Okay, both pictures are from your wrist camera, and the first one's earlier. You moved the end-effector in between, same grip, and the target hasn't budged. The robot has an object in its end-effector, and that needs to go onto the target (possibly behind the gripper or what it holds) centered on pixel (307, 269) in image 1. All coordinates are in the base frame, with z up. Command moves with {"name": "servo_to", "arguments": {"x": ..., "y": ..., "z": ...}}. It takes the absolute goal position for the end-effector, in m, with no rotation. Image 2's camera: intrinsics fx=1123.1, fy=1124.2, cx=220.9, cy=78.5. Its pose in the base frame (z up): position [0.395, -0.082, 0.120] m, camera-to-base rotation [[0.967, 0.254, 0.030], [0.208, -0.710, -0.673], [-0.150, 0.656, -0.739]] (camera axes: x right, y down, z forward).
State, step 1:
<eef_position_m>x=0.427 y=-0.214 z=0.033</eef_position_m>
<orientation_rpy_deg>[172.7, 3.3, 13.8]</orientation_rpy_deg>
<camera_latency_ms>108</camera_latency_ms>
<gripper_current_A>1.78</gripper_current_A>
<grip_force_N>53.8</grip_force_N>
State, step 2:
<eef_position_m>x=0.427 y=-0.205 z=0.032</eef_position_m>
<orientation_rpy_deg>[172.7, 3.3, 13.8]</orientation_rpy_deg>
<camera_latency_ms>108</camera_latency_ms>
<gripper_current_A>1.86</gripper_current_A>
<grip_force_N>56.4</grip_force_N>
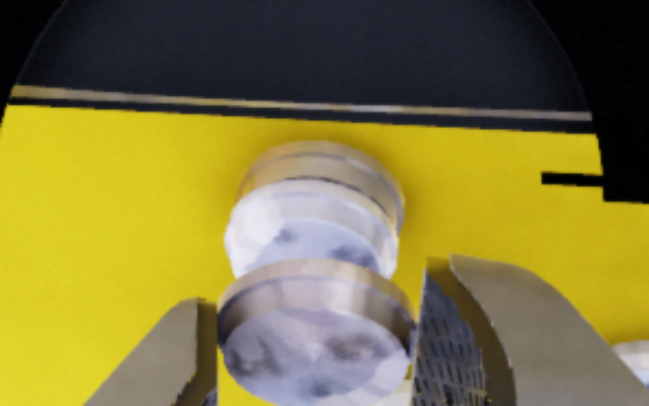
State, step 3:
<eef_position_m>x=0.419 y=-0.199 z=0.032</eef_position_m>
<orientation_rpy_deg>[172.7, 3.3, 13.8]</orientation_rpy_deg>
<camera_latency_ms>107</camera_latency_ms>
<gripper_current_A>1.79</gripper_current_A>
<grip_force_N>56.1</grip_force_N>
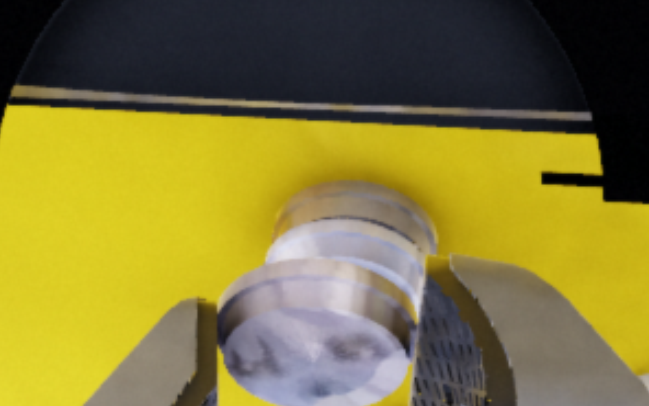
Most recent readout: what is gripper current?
1.79 A
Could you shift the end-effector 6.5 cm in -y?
{"name": "servo_to", "arguments": {"x": 0.419, "y": -0.264, "z": 0.032}}
